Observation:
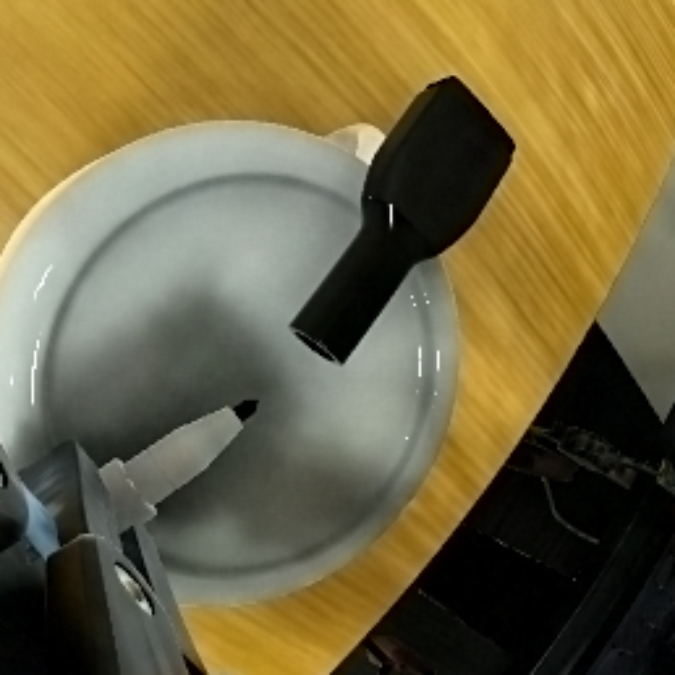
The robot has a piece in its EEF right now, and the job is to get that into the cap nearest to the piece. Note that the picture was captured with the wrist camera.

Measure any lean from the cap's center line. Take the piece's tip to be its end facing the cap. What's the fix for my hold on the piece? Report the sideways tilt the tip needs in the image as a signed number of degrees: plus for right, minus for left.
-15°

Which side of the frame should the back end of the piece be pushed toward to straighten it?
Right

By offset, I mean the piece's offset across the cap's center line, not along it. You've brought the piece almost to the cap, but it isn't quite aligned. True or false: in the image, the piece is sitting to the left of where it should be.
True
